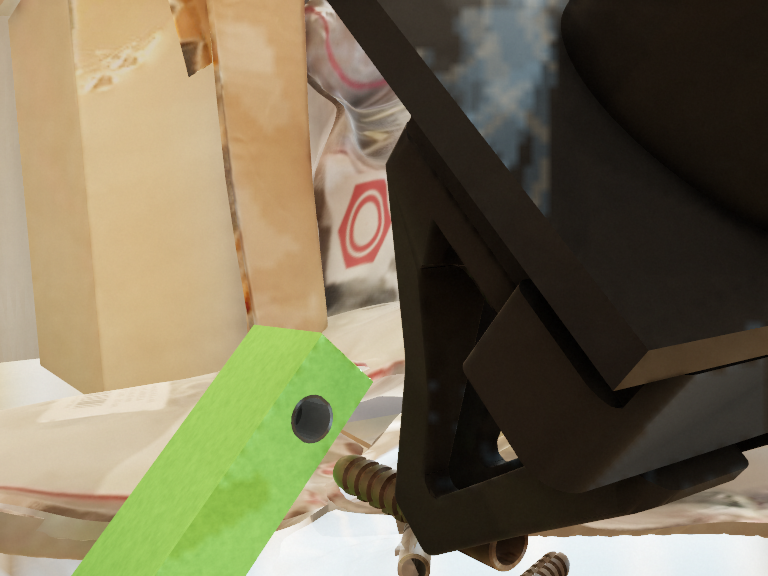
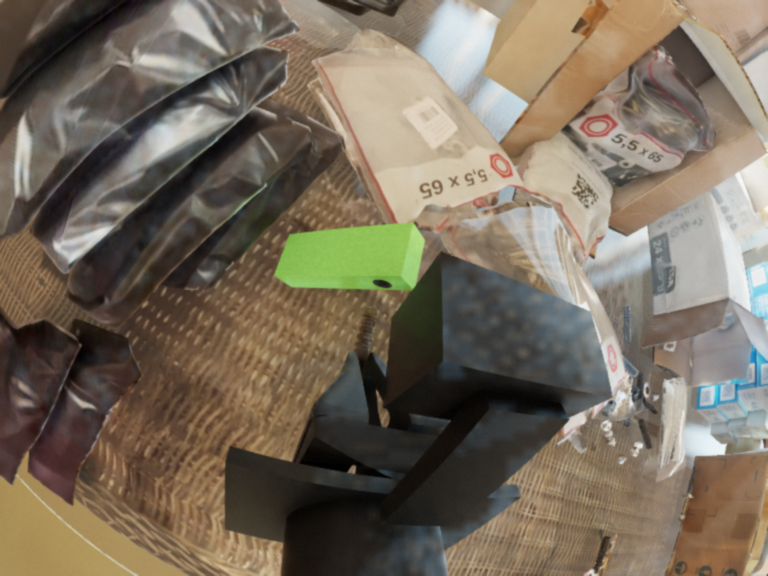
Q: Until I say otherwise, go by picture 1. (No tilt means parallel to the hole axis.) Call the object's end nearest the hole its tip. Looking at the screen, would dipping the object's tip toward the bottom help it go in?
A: Yes

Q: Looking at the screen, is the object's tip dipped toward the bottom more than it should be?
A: No

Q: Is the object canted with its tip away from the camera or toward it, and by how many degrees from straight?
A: Tip toward the camera, 3°

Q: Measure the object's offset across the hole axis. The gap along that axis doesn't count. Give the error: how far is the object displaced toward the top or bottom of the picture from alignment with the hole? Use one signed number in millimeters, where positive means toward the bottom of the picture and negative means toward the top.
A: +9.1 mm

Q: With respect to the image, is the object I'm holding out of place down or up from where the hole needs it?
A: down

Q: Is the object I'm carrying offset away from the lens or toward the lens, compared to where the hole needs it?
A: It's offset away from the lens.

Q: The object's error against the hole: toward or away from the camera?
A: Away
